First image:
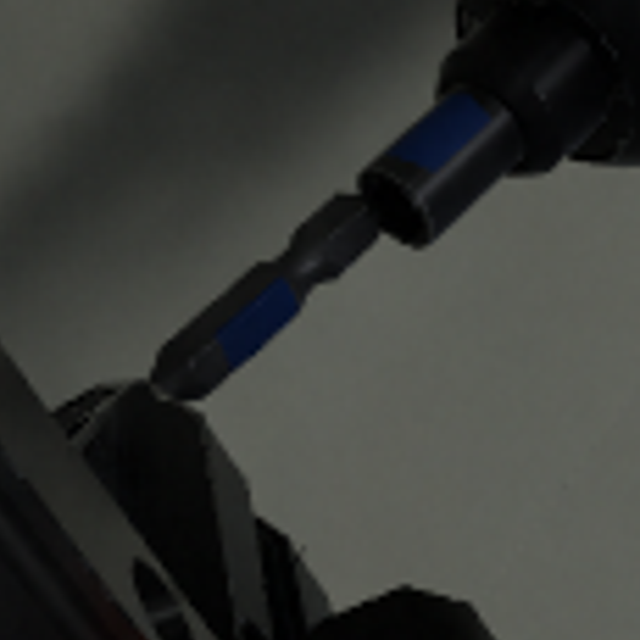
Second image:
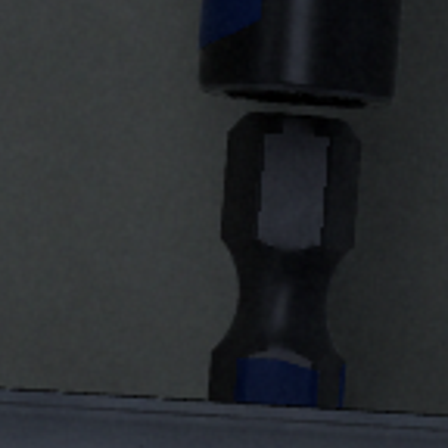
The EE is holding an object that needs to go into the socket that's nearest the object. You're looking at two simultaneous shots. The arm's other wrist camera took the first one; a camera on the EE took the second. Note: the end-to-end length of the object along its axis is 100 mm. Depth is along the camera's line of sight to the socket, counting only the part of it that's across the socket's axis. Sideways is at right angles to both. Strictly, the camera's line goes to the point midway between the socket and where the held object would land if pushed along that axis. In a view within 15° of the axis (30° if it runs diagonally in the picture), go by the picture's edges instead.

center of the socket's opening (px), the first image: (394, 209)
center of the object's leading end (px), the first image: (361, 213)
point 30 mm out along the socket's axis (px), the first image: (183, 400)
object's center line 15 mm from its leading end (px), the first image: (260, 304)
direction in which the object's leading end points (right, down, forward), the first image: [0.69, -0.56, 0.45]
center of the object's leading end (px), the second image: (296, 116)
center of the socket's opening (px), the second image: (296, 98)
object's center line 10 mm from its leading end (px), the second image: (282, 304)
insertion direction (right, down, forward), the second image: [0.08, -1.00, 0.05]
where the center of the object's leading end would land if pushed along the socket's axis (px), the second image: (297, 103)
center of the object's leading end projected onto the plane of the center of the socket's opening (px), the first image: (366, 210)

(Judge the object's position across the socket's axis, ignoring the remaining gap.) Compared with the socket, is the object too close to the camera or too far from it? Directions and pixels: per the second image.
Too far

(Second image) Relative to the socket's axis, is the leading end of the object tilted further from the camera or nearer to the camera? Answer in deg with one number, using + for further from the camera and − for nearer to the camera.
-1

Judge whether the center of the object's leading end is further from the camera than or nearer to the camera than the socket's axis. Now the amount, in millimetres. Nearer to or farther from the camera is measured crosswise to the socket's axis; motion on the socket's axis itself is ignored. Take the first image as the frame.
4.5 mm further
